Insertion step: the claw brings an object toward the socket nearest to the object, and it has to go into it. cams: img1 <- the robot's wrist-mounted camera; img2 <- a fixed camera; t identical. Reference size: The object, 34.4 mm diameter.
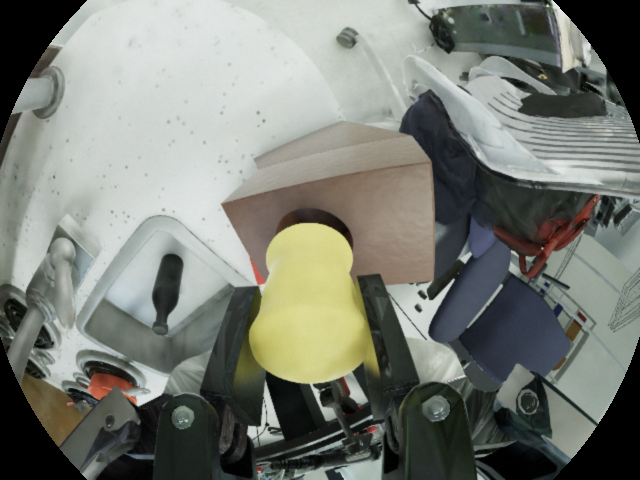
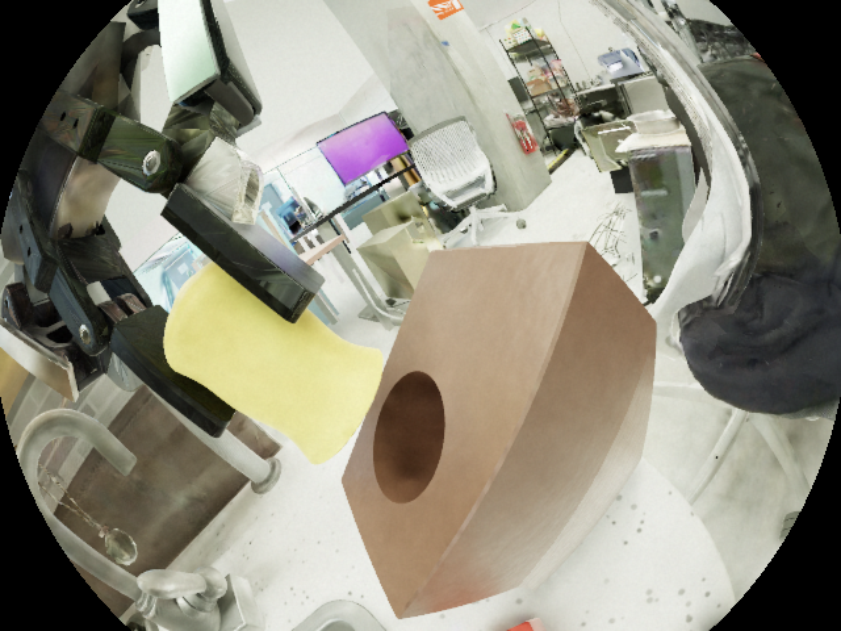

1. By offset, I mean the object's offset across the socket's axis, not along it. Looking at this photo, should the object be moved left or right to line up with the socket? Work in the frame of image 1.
It should be moved left.

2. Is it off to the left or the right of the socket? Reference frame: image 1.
right

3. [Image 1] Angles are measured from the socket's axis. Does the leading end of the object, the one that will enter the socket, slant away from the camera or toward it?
away

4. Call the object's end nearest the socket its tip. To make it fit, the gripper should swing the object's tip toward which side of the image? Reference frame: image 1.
Right

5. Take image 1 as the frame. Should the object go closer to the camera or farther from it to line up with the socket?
Farther

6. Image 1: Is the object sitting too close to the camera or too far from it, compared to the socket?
Too close

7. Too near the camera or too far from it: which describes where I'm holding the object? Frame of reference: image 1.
Too near the camera.
